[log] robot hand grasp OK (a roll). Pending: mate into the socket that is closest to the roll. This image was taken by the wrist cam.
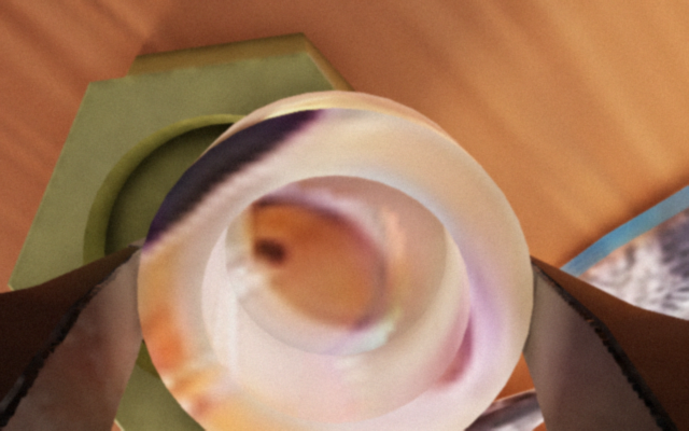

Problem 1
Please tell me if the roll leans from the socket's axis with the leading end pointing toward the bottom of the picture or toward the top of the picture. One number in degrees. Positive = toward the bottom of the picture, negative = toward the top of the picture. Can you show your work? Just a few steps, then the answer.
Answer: Leading end at (335, 255)
10 mm back along its center line: (336, 280)
If it were straight, that would be at (335, 259)
The difference has a component of 20.7 px toward the bottom of the picture
At about 7.27 px/mm, that's 20.7 / 7.27 = 2.8 mm
Its rear end leans asin(2.8 / 10) = 16° that way, so its leading end points toward the top of the picture
=> -16

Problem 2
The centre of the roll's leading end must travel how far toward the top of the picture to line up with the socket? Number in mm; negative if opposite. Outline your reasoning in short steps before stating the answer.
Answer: Leading end at (335, 255), socket at (223, 254)
Gap along the axis ≈ 19.0 mm
Pushed straight in, it lands at (335, 249)
Its miss has a component of 5.3 px toward the top of the picture
Scale that way ≈ 5.54 px/mm
Offset = 5.3 / 5.54 = 1.0 mm
=> -1.0

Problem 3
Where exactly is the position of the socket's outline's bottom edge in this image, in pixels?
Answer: (223, 394)

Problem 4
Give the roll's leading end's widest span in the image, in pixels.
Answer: 324

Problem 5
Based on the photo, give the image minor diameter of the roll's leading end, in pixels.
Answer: 305

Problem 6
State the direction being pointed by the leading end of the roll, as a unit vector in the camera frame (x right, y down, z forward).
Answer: [-0.01, -0.28, 0.96]

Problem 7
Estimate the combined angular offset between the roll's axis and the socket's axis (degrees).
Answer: 17
